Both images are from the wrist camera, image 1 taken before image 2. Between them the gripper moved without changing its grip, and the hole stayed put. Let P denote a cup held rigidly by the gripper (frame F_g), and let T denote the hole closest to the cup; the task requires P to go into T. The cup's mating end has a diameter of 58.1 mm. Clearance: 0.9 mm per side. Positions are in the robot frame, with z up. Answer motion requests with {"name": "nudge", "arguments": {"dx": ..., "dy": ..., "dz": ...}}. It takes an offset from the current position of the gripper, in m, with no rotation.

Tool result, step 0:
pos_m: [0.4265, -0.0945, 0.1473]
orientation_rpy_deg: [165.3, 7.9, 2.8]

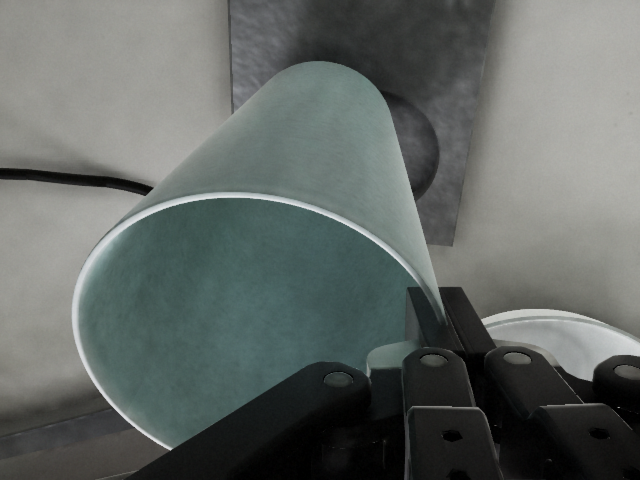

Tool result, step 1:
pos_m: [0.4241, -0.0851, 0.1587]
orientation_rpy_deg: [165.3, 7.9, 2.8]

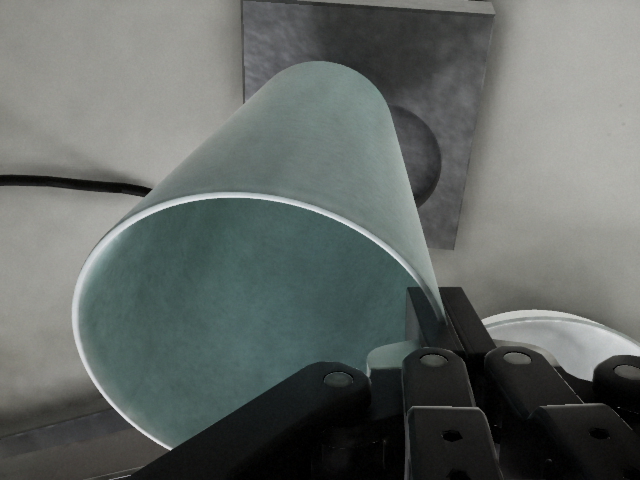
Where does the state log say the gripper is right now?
[0.4241, -0.0851, 0.1587]
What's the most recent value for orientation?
[165.3, 7.9, 2.8]
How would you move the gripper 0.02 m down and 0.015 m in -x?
{"name": "nudge", "arguments": {"dx": -0.0150, "dy": 0.0000, "dz": -0.0200}}
